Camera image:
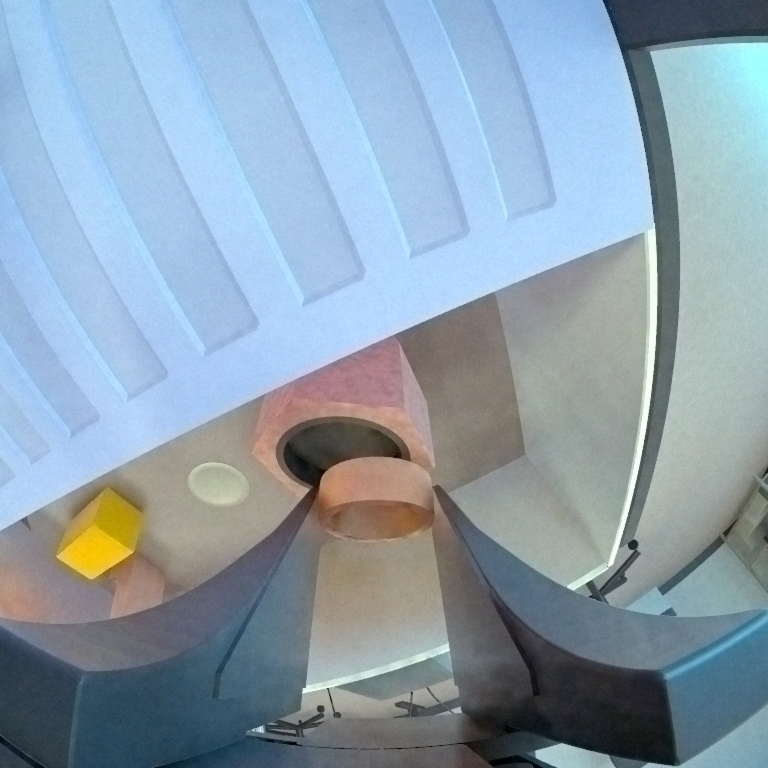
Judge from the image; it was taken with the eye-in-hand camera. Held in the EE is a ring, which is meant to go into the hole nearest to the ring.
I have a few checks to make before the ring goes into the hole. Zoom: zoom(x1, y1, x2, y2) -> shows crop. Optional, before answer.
zoom(250, 320, 520, 590)
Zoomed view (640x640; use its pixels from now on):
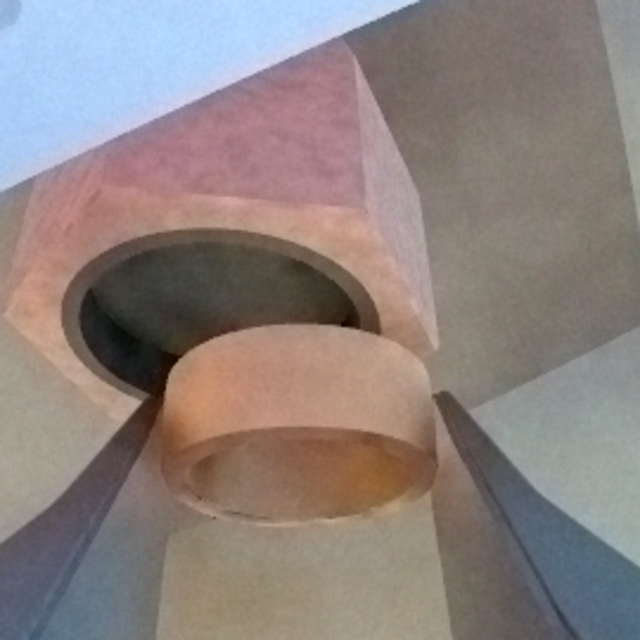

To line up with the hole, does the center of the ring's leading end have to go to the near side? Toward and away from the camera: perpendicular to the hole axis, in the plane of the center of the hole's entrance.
yes

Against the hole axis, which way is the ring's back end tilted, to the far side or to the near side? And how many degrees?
far side, 5°

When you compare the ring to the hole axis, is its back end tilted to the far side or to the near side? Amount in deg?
far side, 5°

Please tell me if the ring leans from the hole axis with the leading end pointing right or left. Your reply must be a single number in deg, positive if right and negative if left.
-1

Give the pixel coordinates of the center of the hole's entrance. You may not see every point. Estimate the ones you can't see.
(219, 336)

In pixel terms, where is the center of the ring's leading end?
(298, 390)

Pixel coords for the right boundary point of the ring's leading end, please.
(427, 390)

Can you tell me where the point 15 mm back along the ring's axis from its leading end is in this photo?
(299, 479)

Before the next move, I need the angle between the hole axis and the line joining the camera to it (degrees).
54°

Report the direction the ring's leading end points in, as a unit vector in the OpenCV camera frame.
[-0.02, -0.73, 0.68]

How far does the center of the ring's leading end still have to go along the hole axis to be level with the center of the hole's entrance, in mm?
2.7 mm

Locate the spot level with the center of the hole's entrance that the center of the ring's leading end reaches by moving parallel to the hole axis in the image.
(298, 375)
